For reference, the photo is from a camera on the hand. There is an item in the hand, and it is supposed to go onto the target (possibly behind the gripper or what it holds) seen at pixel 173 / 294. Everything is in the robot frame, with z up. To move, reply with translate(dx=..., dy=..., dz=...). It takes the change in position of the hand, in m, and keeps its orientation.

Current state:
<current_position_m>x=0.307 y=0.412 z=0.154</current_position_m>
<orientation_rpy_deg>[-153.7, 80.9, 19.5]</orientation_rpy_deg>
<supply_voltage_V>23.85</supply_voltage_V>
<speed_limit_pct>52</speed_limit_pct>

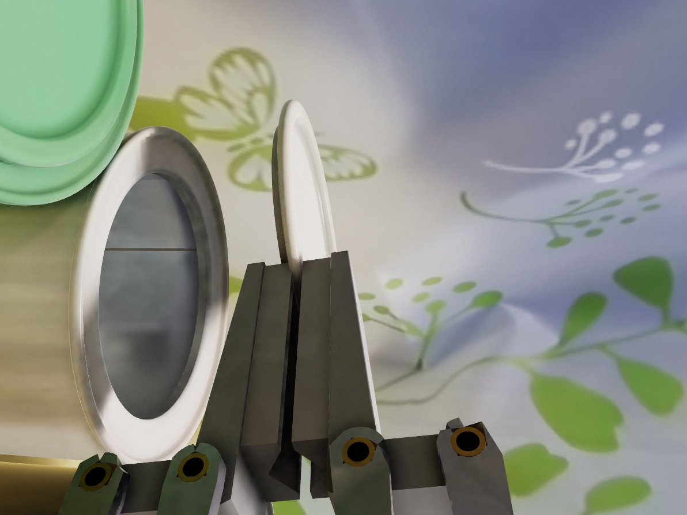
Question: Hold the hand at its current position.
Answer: translate(dx=0.000, dy=0.000, dz=0.000)
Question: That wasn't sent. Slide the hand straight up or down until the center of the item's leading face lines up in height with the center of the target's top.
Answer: translate(dx=0.000, dy=0.000, dz=-0.036)
